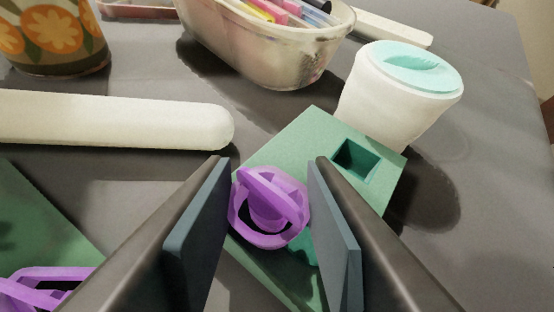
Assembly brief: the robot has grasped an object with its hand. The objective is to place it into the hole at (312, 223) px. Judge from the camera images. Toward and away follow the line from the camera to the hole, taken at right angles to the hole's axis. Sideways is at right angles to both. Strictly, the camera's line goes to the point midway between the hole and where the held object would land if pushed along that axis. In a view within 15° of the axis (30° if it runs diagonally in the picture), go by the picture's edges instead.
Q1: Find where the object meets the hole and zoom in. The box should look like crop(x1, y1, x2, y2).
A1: crop(120, 12, 420, 312)
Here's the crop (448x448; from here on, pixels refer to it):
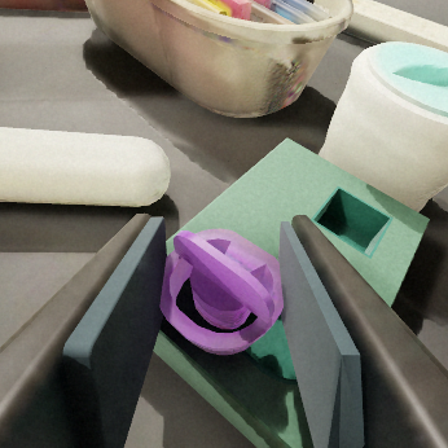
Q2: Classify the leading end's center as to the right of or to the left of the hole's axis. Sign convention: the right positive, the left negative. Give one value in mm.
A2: -16.4
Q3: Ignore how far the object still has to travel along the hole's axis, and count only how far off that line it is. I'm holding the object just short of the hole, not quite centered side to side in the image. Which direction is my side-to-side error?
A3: Leftward.
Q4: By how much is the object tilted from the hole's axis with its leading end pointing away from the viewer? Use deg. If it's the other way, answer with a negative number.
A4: 4
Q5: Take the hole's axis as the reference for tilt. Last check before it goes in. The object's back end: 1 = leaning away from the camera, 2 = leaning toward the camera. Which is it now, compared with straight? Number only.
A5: 2
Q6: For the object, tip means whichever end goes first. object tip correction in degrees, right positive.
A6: -6
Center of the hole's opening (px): (287, 316)
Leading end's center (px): (222, 301)
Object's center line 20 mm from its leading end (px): (221, 262)
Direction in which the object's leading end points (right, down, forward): [-0.02, 0.61, 0.79]
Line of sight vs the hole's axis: 27°
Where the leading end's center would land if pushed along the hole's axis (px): (221, 304)
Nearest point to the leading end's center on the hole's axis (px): (289, 313)
